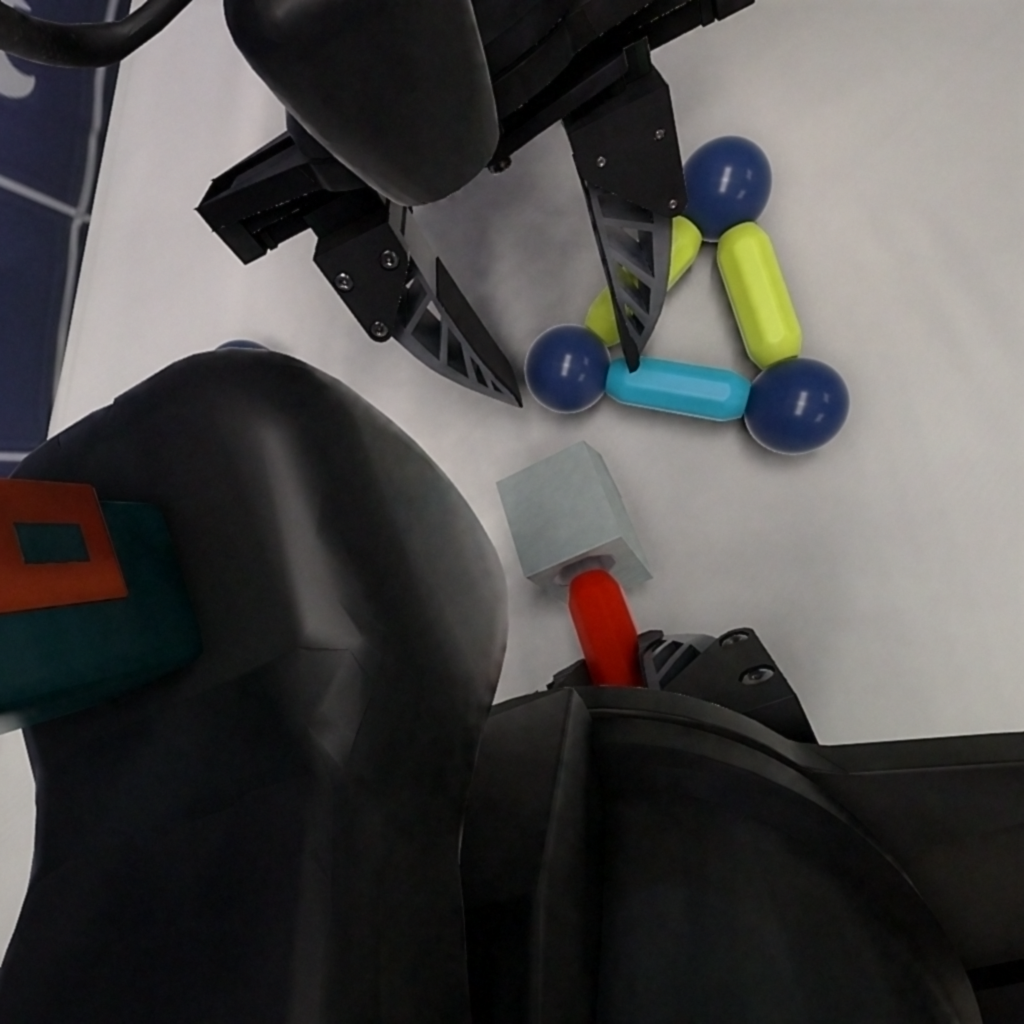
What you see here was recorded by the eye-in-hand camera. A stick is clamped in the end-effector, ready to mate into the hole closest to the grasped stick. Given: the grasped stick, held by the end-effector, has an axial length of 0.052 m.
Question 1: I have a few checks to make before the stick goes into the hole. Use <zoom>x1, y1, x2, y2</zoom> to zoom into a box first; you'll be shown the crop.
<zoom>460, 510, 670, 720</zoom>
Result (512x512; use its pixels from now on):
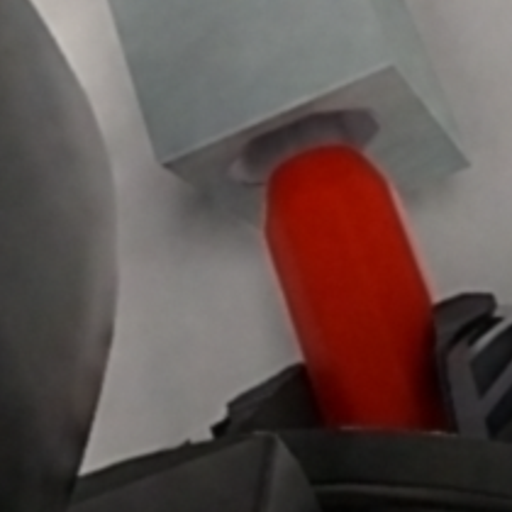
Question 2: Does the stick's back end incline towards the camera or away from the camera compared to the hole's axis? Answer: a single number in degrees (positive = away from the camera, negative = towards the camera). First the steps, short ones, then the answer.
If it were straight, the stick would be seen about 70° from end-on
It's seen about 68° from end-on
Its back end leans 70 - 68 = 2° towards the camera, so its leading end points away from the camera
So: -2
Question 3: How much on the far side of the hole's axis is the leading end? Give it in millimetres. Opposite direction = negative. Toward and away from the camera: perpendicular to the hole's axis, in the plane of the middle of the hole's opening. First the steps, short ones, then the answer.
Leading end at x=313, y=165, hole at x=305, y=148
Gap along the axis ≈ 2.6 mm
Pushed straight in, it lands at x=307, y=149
Its miss has a component of 1.4 px away from the camera
Scale that way ≈ 2.52 px/mm
Offset = 1.4 / 2.52 = 0.6 mm
So: 0.6
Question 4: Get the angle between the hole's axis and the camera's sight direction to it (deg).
70
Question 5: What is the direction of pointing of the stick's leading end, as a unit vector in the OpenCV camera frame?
[-0.24, -0.83, 0.51]
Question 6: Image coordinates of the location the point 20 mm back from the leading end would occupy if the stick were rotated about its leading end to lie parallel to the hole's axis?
x=362, y=302
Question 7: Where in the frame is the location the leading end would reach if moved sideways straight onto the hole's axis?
x=311, y=165
